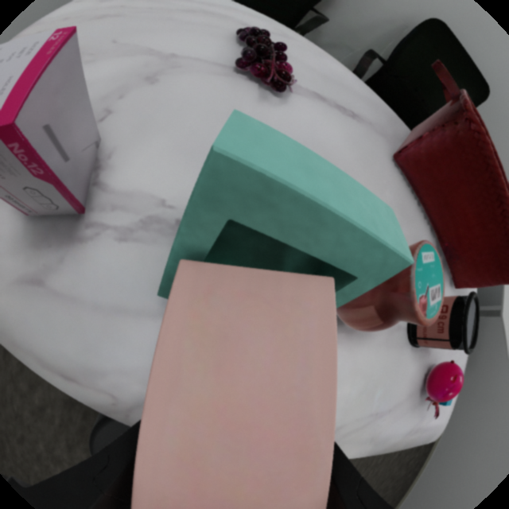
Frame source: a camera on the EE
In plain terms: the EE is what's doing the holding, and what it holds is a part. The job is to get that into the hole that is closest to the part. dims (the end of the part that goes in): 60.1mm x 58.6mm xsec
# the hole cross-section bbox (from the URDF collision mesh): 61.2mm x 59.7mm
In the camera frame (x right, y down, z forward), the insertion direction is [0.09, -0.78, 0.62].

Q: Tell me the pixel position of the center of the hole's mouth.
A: [265, 286]
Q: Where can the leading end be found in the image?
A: [253, 299]
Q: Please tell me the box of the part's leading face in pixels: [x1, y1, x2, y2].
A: [179, 257, 335, 323]
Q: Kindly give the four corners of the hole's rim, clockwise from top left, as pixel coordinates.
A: [228, 218], [360, 277], [284, 321], [186, 291]
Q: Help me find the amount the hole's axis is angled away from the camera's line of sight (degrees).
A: 60°
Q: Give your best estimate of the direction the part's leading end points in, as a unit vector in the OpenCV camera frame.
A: [0.10, -0.81, 0.57]
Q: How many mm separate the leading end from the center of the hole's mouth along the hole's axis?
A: 3 mm
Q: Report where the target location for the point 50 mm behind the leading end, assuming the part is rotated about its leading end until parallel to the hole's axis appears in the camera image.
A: [242, 406]
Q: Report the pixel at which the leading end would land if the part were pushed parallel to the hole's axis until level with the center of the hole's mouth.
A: [254, 293]
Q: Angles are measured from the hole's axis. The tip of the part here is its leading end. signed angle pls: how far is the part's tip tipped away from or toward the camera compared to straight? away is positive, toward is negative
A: -3°
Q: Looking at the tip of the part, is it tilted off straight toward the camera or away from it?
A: Toward
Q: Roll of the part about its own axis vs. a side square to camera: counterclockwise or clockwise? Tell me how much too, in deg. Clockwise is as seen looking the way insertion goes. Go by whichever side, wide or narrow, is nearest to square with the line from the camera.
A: 0°
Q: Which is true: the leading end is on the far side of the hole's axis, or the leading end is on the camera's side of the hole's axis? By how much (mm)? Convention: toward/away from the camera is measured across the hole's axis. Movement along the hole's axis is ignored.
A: Far side, 8 mm
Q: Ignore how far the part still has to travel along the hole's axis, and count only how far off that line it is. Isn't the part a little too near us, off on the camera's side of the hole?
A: No
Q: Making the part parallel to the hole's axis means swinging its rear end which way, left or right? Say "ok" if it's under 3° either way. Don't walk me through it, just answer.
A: ok
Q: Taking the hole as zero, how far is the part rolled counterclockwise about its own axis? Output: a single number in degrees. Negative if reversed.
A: +24
